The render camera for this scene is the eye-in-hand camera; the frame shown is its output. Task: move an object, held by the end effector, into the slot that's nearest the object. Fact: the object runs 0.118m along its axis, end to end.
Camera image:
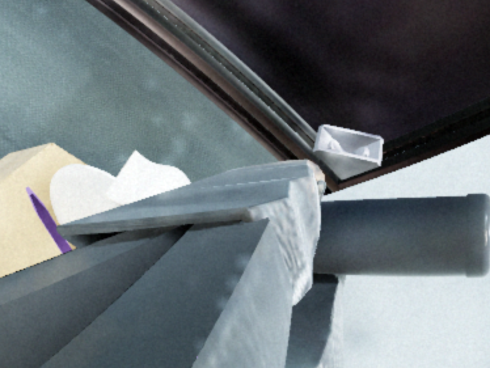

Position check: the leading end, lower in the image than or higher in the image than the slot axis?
higher
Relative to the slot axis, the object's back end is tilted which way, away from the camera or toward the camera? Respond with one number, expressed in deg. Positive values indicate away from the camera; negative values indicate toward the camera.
-1
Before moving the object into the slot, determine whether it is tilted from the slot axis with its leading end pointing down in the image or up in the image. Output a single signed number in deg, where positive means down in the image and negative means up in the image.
-1
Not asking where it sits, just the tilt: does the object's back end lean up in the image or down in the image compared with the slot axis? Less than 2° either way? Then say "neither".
neither
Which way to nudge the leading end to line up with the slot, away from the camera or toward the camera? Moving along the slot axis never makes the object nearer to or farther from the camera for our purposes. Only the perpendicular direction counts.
away
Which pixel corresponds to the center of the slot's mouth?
(62, 244)
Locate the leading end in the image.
(64, 230)
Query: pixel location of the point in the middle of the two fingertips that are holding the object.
(312, 216)
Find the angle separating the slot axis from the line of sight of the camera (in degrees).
34°
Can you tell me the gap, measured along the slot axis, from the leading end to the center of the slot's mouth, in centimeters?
0.24 cm
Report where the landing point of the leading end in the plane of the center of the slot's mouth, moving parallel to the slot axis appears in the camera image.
(60, 230)
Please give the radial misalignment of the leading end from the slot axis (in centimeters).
0.45 cm
